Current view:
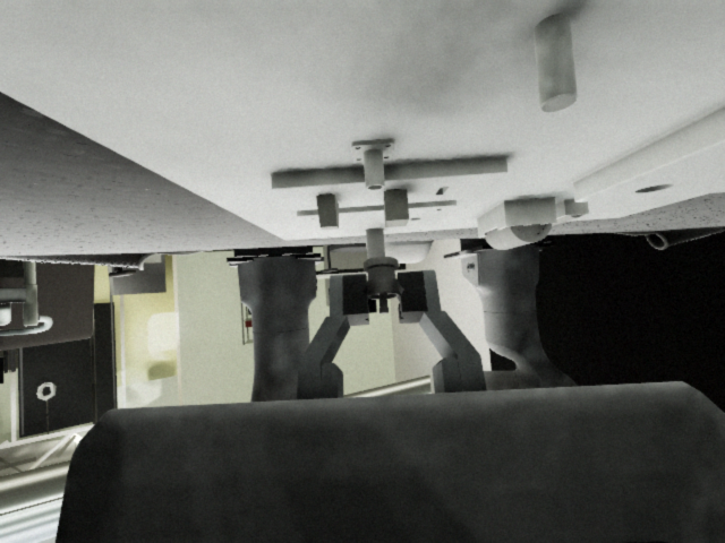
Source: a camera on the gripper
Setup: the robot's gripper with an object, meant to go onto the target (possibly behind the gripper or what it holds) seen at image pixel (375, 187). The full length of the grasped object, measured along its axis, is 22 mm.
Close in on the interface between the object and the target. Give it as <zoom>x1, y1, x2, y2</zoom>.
<zoom>280, 170, 480, 370</zoom>
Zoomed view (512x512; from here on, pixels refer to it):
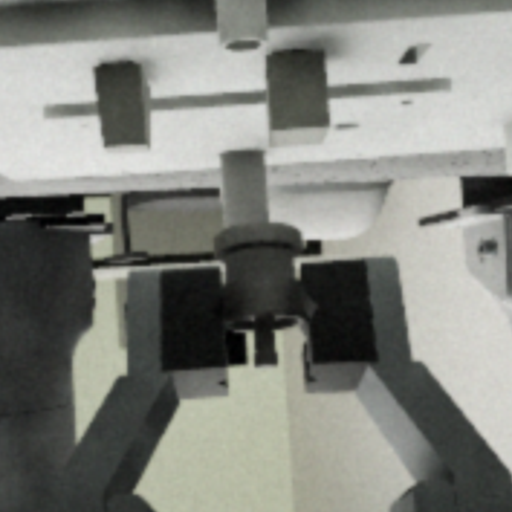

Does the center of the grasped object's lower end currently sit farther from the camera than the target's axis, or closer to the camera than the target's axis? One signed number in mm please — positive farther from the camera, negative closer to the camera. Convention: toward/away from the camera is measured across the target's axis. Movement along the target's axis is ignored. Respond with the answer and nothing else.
-0.2

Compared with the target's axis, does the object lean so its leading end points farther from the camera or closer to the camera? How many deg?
farther, 14 degrees

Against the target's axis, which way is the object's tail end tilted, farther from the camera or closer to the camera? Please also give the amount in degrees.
closer, 14 degrees
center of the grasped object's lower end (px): [257, 235]
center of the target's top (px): [243, 45]
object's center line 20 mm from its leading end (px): [265, 355]
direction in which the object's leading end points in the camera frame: [-0.05, -0.96, 0.29]
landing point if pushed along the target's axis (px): [244, 45]
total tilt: 14 degrees
